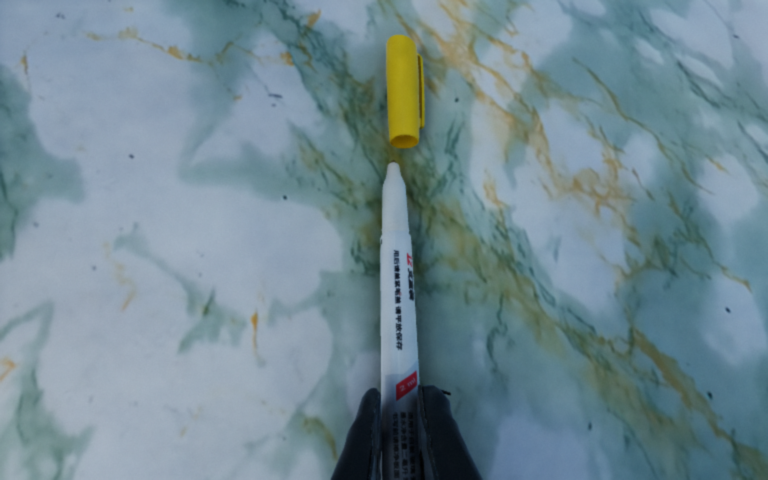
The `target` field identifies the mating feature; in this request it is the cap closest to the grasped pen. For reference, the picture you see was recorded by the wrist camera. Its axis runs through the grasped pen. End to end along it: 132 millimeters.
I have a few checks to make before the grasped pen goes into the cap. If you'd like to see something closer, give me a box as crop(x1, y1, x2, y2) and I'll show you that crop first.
crop(350, 120, 470, 240)
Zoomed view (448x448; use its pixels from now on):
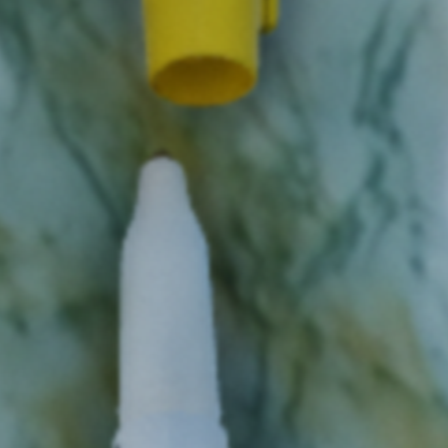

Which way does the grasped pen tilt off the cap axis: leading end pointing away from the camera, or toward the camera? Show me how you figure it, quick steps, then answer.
If it were straight, the grasped pen would be seen about 64° from end-on
It's seen about 49° from end-on
Its tail end leans 64 - 49 = 15° toward the camera, so its leading end points away from the camera
Final answer: Away

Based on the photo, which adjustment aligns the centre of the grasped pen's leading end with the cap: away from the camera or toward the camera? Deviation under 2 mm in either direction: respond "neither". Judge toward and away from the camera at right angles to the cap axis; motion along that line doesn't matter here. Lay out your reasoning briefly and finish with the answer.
Leading end at (161, 151), cap at (203, 81)
Gap along the axis ≈ 5.4 mm
Pushed straight in, it lands at (160, 101)
Its miss has a component of 18.6 px away from the camera
Scale that way ≈ 5.0 px/mm
Offset = 18.6 / 5.0 = 3.7 mm
Final answer: Toward

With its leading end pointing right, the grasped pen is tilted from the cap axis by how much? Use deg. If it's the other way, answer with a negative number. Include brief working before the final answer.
Leading end at (161, 151)
30 mm back along its center line: (169, 413)
If it were straight, that would be at (167, 445)
The difference has a component of 4.0 px right
At about 11.0 px/mm, that's 4.0 / 11.0 = 0.4 mm
Its tail end leans asin(0.4 / 30) = 1° that way, so its leading end points left
Final answer: -1
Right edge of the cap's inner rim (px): (251, 79)
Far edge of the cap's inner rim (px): (202, 105)
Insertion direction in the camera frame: [-0.01, -0.97, 0.25]
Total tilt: 15 degrees
